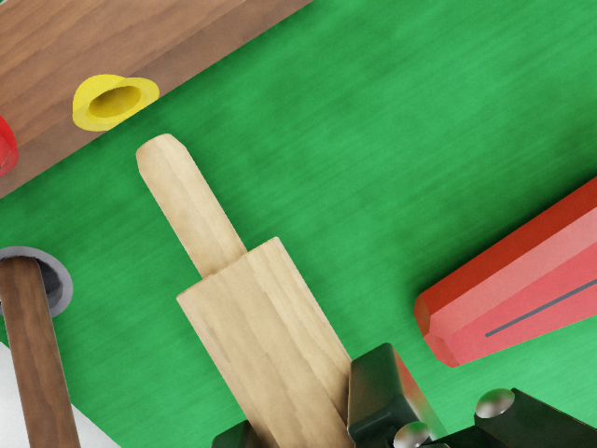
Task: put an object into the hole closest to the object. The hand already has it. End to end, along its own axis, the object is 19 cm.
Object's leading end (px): [152, 143]
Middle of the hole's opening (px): [116, 105]
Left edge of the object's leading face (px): [132, 154]
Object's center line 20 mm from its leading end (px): [219, 255]
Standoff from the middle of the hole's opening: 9 mm
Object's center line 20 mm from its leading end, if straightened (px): [204, 257]
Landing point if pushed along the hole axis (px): [131, 97]

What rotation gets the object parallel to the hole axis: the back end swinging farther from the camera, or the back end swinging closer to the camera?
Closer
